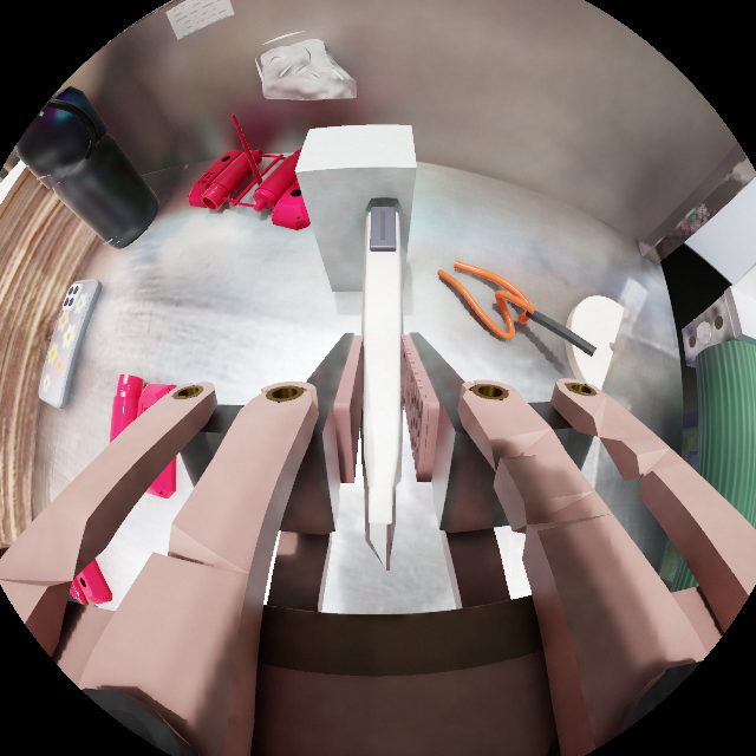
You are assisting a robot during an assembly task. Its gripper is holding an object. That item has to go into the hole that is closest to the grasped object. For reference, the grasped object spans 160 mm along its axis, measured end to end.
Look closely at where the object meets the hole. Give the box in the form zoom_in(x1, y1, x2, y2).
zoom_in(310, 170, 460, 320)
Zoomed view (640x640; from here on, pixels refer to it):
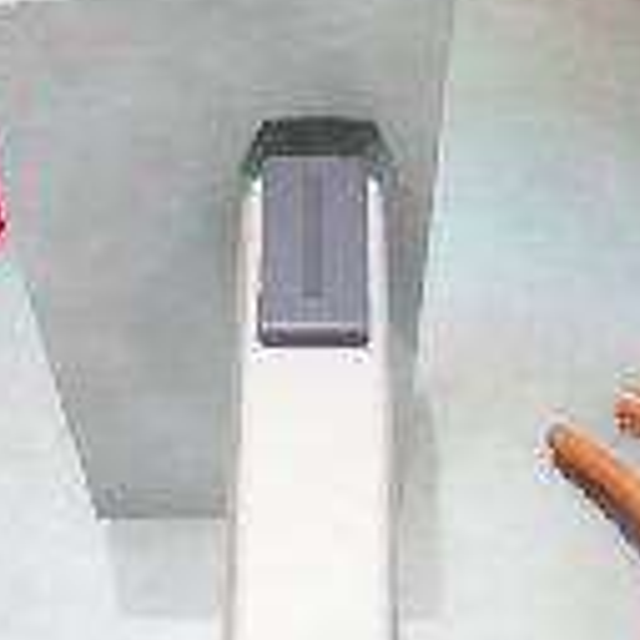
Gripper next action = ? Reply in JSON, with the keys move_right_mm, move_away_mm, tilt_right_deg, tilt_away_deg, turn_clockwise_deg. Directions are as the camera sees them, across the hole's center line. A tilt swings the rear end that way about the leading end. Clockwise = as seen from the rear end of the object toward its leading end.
{"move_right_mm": 0.6, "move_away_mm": -0.3, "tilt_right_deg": 0, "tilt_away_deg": 1, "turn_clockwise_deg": 0}
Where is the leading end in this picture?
[312, 179]
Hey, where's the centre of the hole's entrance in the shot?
[317, 151]
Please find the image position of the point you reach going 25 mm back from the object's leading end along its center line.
[311, 335]
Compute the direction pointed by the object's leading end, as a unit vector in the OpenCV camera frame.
[0.01, -0.97, 0.25]
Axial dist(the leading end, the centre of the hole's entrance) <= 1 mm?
no
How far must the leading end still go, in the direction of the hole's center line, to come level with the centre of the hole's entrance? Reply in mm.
5 mm
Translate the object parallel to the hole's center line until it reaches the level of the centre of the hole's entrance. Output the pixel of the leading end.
[312, 153]
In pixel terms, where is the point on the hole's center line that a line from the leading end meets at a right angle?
[317, 178]
